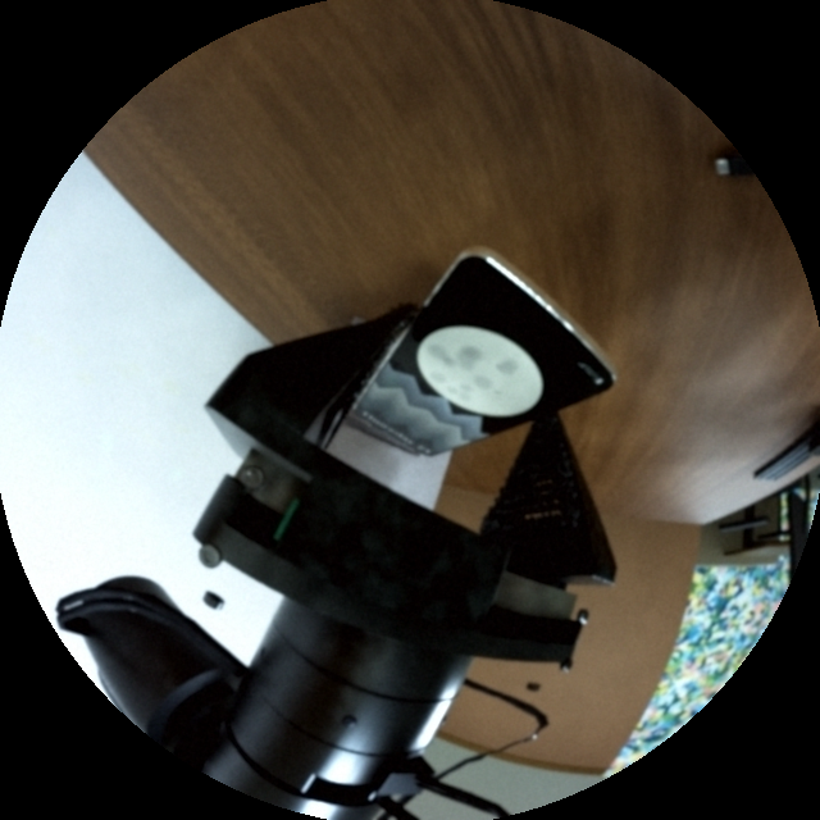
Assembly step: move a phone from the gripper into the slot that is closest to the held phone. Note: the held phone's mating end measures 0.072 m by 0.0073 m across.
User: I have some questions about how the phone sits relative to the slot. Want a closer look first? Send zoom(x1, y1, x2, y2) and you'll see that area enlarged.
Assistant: zoom(240, 250, 580, 590)
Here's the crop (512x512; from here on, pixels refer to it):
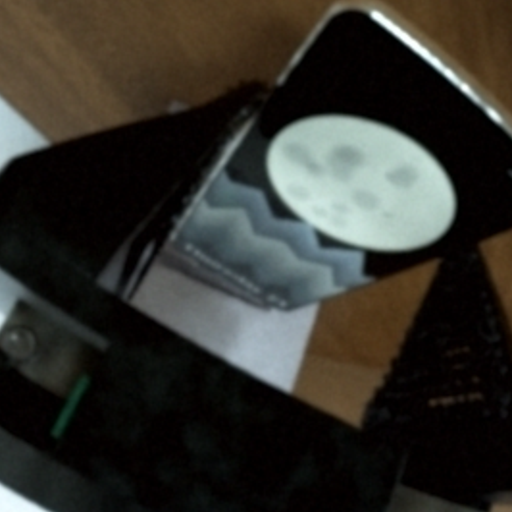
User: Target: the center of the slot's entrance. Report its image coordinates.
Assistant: [217, 282]
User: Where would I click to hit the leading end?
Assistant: [229, 274]
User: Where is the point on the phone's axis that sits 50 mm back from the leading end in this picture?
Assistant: [268, 248]
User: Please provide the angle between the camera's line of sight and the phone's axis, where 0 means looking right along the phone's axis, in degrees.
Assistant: 23°
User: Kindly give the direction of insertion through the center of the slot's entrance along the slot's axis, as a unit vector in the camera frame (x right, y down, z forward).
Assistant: [-0.35, 0.26, 0.90]
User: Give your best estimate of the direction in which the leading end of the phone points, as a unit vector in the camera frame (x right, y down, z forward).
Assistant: [-0.37, 0.29, 0.88]
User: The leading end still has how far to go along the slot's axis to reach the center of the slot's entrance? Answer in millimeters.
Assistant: Unclear from this far: probably 23 to 50 mm. A closer look would help.
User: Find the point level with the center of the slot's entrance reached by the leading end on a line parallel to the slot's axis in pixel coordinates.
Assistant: [214, 284]
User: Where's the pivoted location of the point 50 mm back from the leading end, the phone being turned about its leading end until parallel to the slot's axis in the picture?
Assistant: [264, 252]
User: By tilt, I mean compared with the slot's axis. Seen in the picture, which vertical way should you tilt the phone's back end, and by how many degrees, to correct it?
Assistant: Down, 2°
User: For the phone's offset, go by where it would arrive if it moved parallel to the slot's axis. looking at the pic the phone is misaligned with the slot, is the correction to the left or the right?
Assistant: to the right
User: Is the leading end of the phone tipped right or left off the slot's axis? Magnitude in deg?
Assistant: left, 2°
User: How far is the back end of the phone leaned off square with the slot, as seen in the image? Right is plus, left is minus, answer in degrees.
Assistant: 2°
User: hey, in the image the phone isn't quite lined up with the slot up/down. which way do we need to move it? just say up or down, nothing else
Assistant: up
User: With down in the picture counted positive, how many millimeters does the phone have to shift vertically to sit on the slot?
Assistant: -2 mm
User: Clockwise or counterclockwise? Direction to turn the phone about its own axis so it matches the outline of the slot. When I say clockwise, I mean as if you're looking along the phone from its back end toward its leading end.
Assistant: counterclockwise
